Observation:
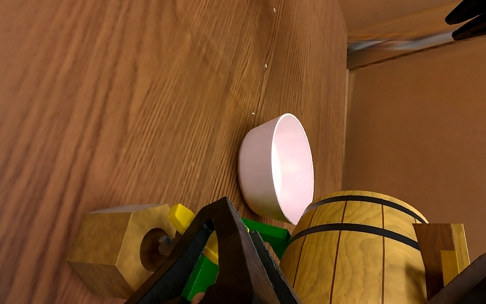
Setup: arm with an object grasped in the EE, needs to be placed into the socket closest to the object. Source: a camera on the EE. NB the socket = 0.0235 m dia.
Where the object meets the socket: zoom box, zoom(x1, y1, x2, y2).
zoom(110, 174, 240, 304)
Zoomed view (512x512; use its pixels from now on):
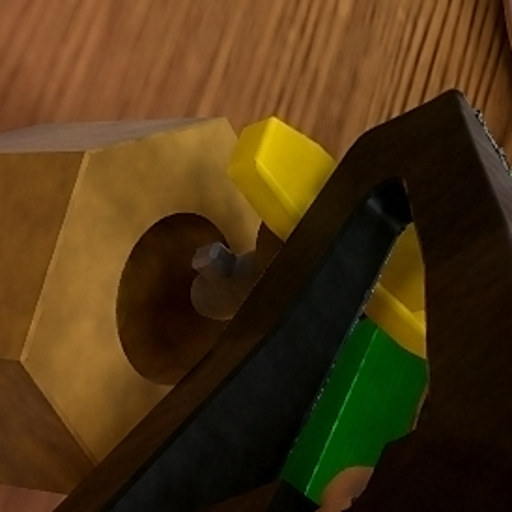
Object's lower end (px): (204, 295)
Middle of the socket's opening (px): (179, 297)
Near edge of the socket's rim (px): (117, 294)
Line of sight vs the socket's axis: 46°
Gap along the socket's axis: 3.2 mm
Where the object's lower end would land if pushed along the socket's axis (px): (187, 294)
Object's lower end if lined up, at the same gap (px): (196, 298)
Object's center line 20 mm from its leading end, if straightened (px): (316, 301)

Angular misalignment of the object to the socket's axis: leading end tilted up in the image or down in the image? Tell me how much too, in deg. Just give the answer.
14° down

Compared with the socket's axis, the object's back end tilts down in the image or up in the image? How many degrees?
14° up

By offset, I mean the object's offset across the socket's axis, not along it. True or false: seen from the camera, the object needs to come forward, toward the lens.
True

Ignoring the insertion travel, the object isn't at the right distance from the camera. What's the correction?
Bring it closer to the camera.

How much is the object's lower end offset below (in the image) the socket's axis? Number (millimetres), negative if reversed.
-0.4
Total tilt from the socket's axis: 14°
